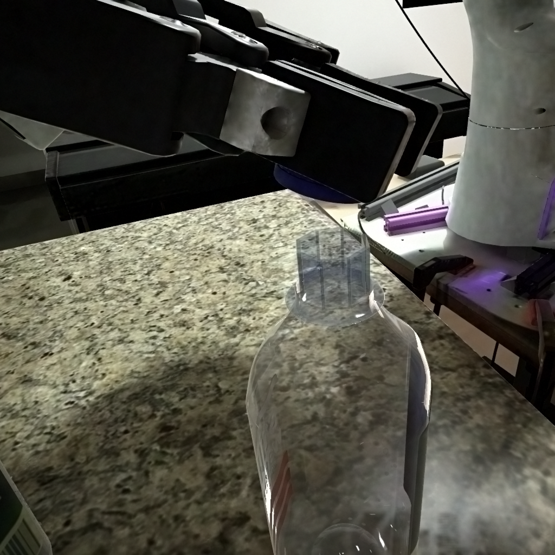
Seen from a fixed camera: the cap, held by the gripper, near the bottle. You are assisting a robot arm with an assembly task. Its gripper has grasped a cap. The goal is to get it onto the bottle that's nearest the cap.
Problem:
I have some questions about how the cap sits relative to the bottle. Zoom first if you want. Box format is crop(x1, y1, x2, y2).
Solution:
crop(230, 140, 400, 310)
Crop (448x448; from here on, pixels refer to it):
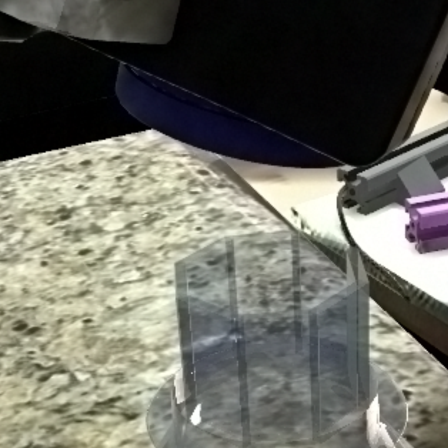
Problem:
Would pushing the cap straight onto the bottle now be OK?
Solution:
Not yet. Swing the cap's top 16.5° to the left, pivoting on its leading end. Shift the cap 0.2 cm to the right. Then push it straight on.
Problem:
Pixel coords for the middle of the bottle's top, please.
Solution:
[268, 272]
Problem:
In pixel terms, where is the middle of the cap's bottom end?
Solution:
[243, 116]
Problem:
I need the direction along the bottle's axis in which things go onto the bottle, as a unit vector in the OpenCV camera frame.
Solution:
[0.10, 0.86, 0.51]
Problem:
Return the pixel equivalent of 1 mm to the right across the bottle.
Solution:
8.5
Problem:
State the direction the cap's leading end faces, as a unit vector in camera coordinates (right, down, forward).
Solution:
[-0.19, 0.85, 0.49]
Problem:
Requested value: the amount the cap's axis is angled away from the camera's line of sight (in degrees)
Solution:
72.7
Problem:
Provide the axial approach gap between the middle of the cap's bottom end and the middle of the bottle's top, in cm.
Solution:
1.9
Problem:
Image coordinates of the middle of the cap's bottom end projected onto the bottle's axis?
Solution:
[261, 117]
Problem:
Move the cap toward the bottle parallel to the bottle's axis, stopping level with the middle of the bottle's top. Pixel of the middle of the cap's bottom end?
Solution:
[251, 270]
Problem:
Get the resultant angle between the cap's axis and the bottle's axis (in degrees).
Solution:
16.6
